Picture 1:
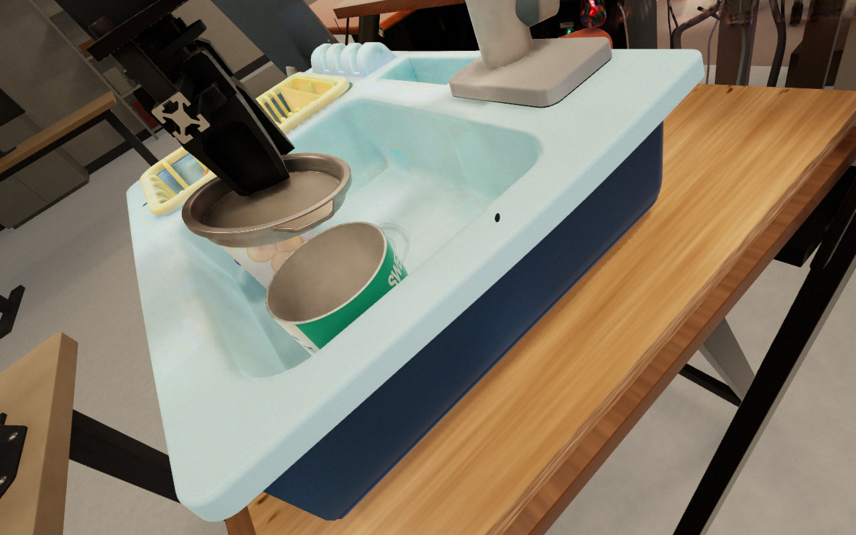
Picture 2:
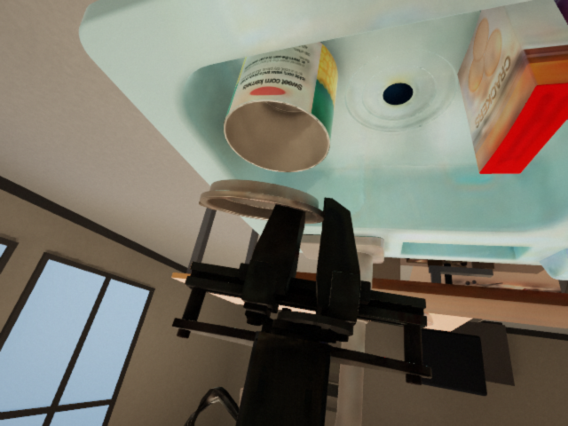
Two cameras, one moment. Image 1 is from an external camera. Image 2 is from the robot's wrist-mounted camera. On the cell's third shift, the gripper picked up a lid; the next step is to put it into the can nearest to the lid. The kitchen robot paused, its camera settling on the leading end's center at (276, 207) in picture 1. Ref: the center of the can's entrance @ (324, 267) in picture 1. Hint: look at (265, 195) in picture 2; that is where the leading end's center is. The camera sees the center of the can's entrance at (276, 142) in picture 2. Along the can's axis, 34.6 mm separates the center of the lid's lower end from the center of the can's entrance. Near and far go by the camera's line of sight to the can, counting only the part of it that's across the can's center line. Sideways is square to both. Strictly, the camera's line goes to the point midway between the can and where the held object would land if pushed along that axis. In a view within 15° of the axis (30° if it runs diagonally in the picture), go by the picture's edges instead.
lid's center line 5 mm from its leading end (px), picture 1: (272, 195)
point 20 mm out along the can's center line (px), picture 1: (298, 234)
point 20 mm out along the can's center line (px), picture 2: (269, 171)
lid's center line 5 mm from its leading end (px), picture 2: (263, 205)
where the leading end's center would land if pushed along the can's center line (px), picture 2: (276, 142)
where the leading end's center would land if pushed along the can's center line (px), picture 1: (324, 267)
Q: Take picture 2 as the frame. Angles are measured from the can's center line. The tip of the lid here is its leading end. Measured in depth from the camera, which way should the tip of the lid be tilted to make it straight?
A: Away from the camera
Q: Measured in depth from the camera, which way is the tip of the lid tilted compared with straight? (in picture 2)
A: Toward the camera
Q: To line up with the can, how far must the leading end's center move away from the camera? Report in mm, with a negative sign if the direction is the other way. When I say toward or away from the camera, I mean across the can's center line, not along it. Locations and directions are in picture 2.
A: 0
